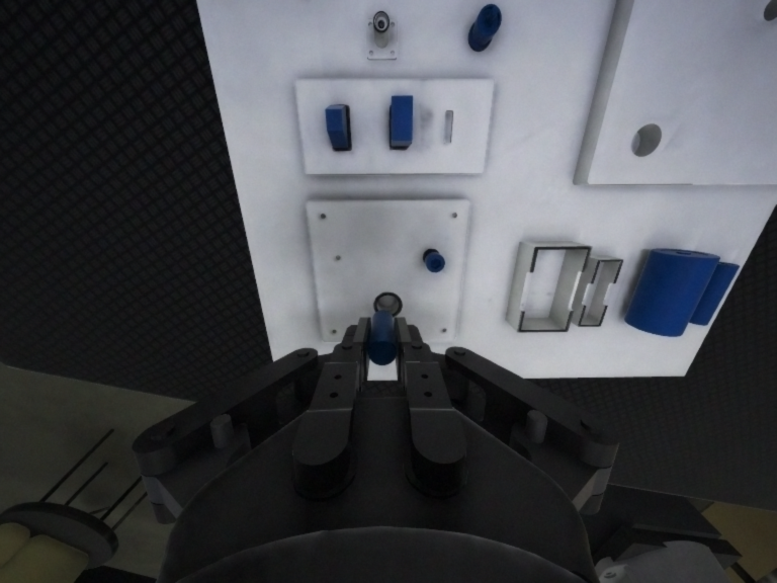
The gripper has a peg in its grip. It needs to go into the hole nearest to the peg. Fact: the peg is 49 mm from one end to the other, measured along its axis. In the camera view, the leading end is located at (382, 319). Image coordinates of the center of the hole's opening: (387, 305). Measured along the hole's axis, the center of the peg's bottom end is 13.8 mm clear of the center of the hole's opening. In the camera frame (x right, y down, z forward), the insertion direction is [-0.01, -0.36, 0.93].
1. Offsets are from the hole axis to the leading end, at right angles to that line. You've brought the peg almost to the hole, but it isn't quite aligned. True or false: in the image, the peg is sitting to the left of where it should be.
True
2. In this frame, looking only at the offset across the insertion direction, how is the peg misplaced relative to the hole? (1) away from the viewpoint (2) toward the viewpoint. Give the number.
1
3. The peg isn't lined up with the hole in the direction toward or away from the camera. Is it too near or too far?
Too far
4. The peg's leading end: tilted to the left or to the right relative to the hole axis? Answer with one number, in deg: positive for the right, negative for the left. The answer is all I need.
0
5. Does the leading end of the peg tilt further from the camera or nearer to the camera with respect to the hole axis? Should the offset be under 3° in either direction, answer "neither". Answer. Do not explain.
further
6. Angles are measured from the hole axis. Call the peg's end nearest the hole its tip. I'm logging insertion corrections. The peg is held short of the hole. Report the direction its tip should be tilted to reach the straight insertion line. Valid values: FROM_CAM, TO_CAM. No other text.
TO_CAM
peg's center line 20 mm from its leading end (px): (382, 331)
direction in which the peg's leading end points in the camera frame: [-0.02, -0.26, 0.97]
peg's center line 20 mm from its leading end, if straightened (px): (382, 334)
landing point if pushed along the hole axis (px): (382, 311)
